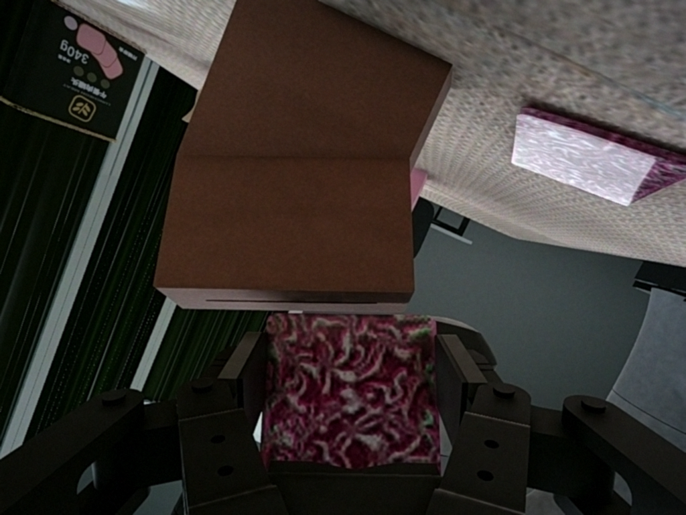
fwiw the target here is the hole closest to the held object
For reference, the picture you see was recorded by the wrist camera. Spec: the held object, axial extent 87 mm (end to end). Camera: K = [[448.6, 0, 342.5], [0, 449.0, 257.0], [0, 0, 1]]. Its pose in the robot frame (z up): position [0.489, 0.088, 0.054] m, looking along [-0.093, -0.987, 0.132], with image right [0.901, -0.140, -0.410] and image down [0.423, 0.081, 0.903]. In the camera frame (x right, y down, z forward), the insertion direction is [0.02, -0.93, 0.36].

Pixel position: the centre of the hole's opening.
(291, 301)
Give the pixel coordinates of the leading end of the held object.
(351, 314)
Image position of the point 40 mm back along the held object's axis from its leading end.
(349, 440)
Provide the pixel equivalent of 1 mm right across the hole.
3.0
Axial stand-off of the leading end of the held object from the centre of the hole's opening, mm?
3.4 mm
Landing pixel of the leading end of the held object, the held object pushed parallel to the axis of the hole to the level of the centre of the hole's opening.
(351, 304)
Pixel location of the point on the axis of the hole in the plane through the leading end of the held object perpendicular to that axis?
(290, 311)
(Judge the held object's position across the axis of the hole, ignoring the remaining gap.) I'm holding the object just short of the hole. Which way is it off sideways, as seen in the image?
Right.
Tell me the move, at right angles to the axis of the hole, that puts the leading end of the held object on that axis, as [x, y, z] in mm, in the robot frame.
[-18.7, 4.0, 7.3]
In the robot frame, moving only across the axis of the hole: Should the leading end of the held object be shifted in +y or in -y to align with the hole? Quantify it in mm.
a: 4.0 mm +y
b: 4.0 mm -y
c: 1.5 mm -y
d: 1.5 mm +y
a
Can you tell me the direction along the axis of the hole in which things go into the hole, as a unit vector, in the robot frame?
[-0.41, -0.44, -0.80]
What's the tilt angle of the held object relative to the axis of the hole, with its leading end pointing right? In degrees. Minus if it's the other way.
-1
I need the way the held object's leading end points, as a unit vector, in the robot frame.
[-0.42, -0.32, -0.85]
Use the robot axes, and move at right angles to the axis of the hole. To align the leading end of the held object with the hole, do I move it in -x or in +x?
-x
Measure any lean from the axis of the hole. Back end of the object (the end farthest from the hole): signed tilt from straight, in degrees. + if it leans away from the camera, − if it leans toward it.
7°
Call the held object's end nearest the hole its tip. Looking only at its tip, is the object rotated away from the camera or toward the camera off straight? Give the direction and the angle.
Toward the camera, 7°
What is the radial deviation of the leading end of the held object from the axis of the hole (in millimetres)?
20.5 mm
